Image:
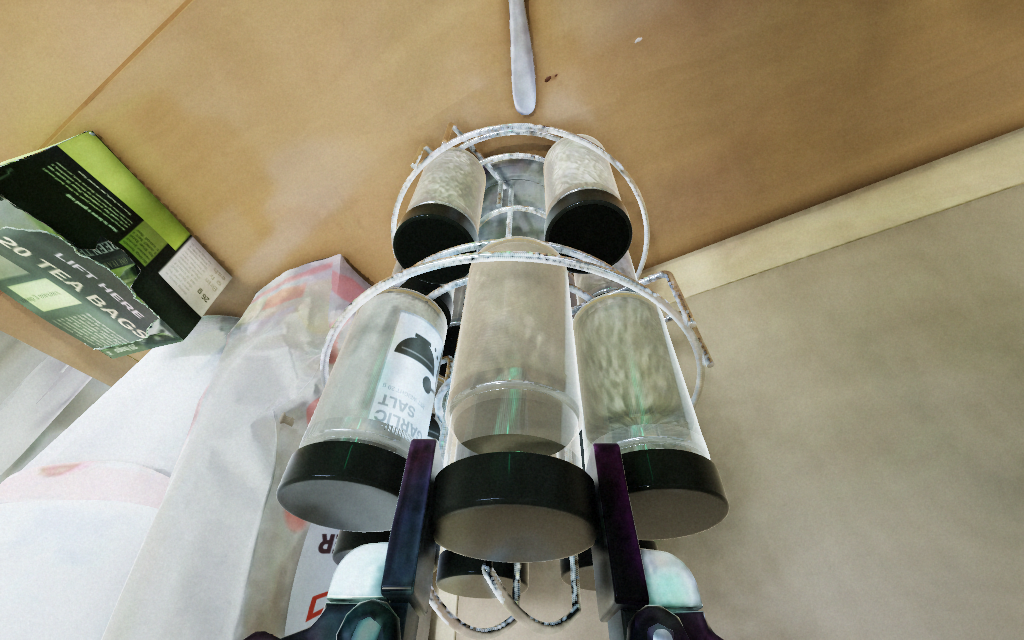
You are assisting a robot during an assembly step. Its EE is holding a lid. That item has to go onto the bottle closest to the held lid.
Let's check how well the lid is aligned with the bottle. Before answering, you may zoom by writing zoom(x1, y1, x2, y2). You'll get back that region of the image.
zoom(420, 370, 640, 590)
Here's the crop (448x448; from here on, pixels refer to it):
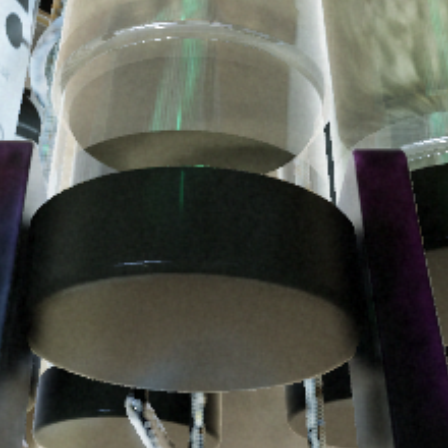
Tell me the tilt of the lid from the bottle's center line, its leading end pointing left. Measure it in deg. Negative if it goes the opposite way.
0
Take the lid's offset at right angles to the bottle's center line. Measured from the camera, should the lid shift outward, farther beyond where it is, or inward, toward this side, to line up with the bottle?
Inward
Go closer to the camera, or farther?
Closer.
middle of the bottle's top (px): (190, 128)
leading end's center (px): (191, 245)
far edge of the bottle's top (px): (189, 187)
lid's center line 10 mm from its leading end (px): (190, 321)
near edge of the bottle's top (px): (192, 55)
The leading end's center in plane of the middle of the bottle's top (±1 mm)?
no
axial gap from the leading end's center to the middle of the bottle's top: 16.8 mm
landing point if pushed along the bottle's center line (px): (194, 135)
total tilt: 0°
